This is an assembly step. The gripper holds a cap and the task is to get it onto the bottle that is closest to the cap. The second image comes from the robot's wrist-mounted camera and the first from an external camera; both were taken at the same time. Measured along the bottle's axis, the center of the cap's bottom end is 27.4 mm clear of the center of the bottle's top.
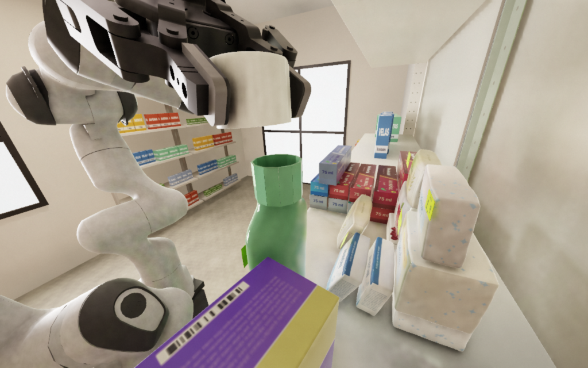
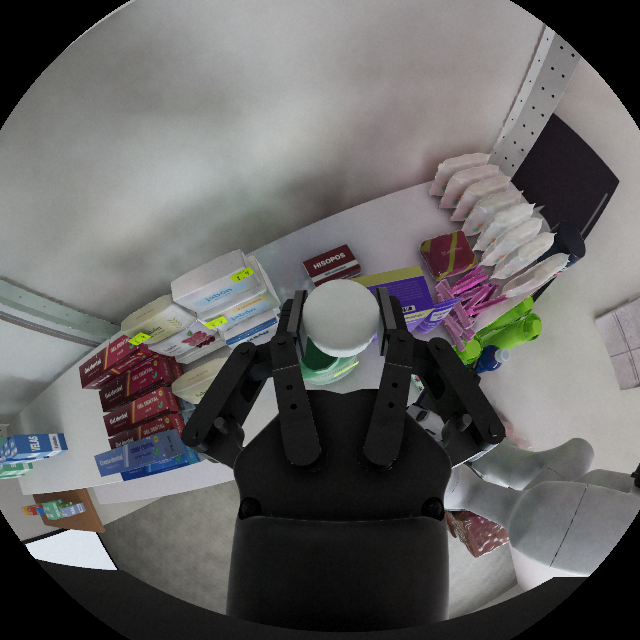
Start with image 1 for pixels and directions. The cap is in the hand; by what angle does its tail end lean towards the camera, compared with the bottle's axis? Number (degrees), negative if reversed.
-1
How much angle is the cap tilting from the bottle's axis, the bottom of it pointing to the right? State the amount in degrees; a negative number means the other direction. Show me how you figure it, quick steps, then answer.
Bottom at (255, 124)
30 mm back along its center line: (247, 65)
If it were straight, that would be at (249, 65)
The difference has a component of 1.4 px to the left
At about 1.92 px/mm, that's 1.4 / 1.92 = 0.7 mm
Its tail end leans asin(0.7 / 30) = 1° that way, so its bottom points to the right
Answer: 1
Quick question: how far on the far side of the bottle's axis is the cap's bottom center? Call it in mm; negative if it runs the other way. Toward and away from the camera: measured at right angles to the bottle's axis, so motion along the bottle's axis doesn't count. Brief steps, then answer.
Bottom at (255, 124), bottle at (276, 160)
Gap along the axis ≈ 27.4 mm
Pushed straight on, it lands at (260, 169)
Its miss has a component of 7.9 px nearer to the camera
Scale that way ≈ 0.41 px/mm
Offset = 7.9 / 0.41 = 19.3 mm
Answer: -19.3
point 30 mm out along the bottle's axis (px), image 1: (273, 117)
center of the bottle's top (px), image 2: (315, 347)
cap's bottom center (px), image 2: (341, 326)
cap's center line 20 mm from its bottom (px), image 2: (341, 319)
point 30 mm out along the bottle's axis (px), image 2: (310, 341)
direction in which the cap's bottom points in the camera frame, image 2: [0.09, 0.21, 0.97]
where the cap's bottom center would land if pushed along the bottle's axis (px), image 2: (342, 334)
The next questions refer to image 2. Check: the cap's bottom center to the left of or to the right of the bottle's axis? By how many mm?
20.0 mm right
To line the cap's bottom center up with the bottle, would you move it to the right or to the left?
left
